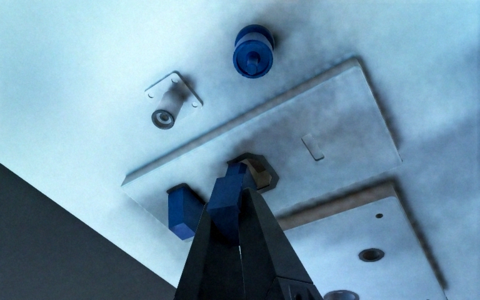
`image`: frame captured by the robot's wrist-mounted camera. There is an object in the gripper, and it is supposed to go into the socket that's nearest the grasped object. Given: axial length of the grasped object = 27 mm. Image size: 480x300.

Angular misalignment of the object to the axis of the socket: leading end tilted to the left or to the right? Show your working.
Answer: Leading end at (244,177)
20 mm back along its center line: (236,213)
If it were straight, that would be at (240,214)
The difference has a component of 4.6 px to the left
At about 2.67 px/mm, that's 4.6 / 2.67 = 1.7 mm
Its tail end leans asin(1.7 / 20) = 5° that way, so its leading end points to the right
So: right

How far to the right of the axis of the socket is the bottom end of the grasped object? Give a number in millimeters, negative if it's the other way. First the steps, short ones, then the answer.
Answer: Leading end at (244,177), socket at (256,173)
Gap along the axis ≈ 3.5 mm
Pushed straight in, it lands at (244,172)
Its miss has a component of 11.6 px to the left
Scale that way ≈ 2.3 px/mm
Offset = 11.6 / 2.3 = 5.0 mm
So: -5.0
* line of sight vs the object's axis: 43°
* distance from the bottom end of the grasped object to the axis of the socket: 5.1 mm
